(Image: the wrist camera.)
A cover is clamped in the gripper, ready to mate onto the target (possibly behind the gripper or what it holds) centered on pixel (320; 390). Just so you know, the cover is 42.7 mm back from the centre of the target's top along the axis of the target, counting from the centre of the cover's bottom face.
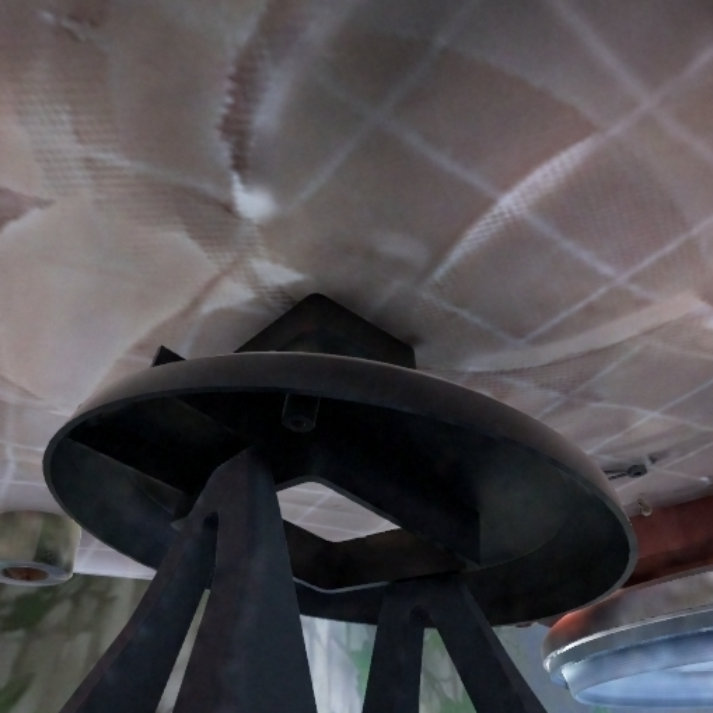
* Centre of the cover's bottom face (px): (327, 489)
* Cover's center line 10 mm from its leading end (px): (321, 529)
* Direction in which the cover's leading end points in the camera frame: [0.15, -0.78, 0.61]
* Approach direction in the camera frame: [-0.03, -0.80, 0.60]
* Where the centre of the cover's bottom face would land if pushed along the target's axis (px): (323, 347)
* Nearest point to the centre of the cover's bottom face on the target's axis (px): (324, 523)
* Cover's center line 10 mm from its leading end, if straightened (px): (329, 529)
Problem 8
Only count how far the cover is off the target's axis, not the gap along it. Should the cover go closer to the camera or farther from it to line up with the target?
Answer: Farther
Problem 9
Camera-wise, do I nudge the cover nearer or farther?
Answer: farther
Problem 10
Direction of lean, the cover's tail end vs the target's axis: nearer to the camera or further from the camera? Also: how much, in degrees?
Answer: Nearer, 1°
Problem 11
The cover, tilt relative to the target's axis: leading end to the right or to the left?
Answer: Right
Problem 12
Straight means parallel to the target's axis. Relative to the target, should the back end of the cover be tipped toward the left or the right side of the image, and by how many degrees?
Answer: Toward the right side, 10 degrees
